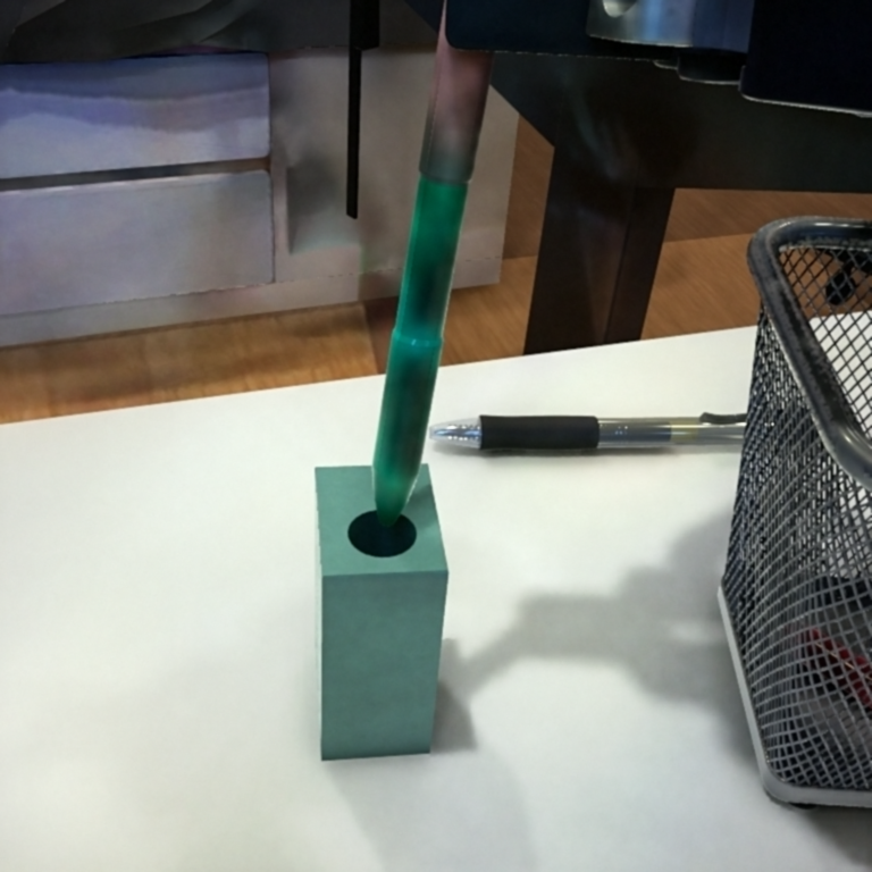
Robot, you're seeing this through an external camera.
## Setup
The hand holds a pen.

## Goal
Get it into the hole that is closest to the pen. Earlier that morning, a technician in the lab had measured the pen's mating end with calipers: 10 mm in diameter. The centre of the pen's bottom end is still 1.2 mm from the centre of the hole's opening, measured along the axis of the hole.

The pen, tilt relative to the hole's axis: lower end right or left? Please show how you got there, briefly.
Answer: Lower end at x=386, y=523
50 mm back along its center line: x=424, y=297
If it were straight, that would be at x=397, y=320
The difference has a component of 26.5 px right
At about 5.41 px/mm, that's 26.5 / 5.41 = 4.9 mm
Its top leans asin(4.9 / 50) = 6° that way, so its lower end points left
Final answer: left
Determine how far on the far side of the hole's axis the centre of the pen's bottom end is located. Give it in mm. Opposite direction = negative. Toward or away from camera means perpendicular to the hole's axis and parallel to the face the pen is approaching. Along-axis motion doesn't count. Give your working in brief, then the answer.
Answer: Lower end at x=386, y=523, hole at x=382, y=533
Gap along the axis ≈ 1.2 mm
Pushed straight in, it lands at x=386, y=527
Its miss has a component of 5.7 px to the far side
Scale that way ≈ 3.29 px/mm
Offset = 5.7 / 3.29 = 1.7 mm
Final answer: 1.7
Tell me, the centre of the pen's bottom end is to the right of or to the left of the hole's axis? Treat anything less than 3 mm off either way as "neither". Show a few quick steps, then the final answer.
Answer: Lower end at x=386, y=523, hole at x=382, y=533
Gap along the axis ≈ 1.2 mm
Pushed straight in, it lands at x=386, y=527
Its miss has a component of 3.7 px right
Scale that way ≈ 4.79 px/mm
Offset = 3.7 / 4.79 = 0.8 mm
Final answer: neither
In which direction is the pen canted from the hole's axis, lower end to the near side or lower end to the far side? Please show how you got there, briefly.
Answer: Lower end at x=386, y=523
50 mm back along its center line: x=424, y=297
If it were straight, that would be at x=397, y=320
The difference has a component of 31.1 px to the far side
At about 2.84 px/mm, that's 31.1 / 2.84 = 11.0 mm
Its top leans asin(11.0 / 50) = 13° that way, so its lower end points to the near side
Final answer: near side
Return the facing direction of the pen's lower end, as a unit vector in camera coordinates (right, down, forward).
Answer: [-0.16, 0.89, 0.42]
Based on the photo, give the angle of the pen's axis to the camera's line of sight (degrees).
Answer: 60°
